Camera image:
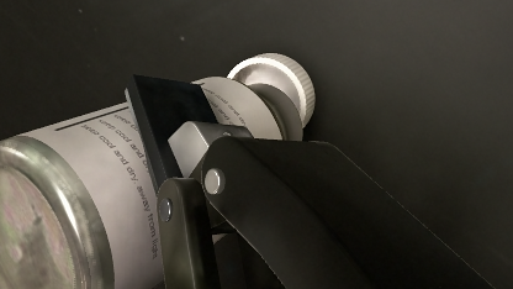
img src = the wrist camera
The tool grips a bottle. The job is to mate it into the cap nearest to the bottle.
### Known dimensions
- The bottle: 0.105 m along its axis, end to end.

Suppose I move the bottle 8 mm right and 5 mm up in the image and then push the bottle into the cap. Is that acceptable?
Not yet. That move goes the wrong way. Swing the bottle's back end 10 deg right, pivoting on its leading end. Shift the bottle 8 mm left and 5 mm up in the image. Then slide it straight in.
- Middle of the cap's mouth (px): (262, 102)
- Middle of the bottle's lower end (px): (264, 125)
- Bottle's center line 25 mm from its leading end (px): (227, 144)
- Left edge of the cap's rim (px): (226, 98)
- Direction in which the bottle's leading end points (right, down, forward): [0.56, -0.18, 0.81]
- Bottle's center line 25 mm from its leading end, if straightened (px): (237, 145)
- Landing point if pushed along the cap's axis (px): (279, 115)
